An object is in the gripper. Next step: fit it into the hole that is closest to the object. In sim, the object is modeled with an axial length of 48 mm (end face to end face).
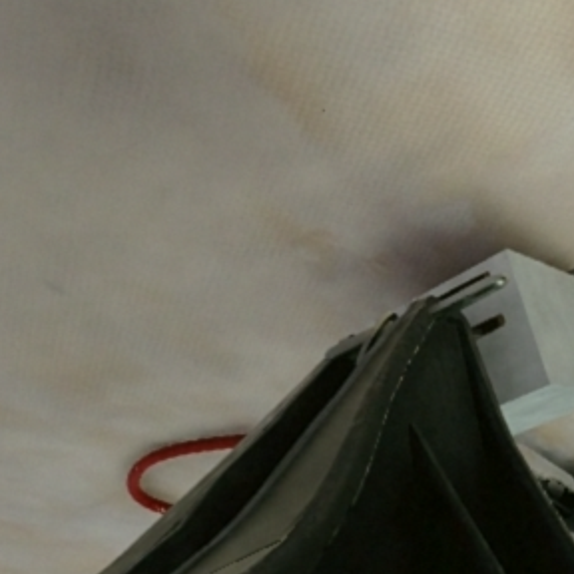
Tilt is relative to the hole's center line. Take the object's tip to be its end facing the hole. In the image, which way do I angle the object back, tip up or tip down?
Tip down
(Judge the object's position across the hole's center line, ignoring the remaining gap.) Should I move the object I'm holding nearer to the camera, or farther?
I should move it farther.
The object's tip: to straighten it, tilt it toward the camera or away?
Toward, by 4°.
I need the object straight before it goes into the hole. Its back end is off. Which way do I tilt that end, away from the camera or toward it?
Away from the camera.
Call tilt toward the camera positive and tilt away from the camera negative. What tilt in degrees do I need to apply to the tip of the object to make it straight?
+4°
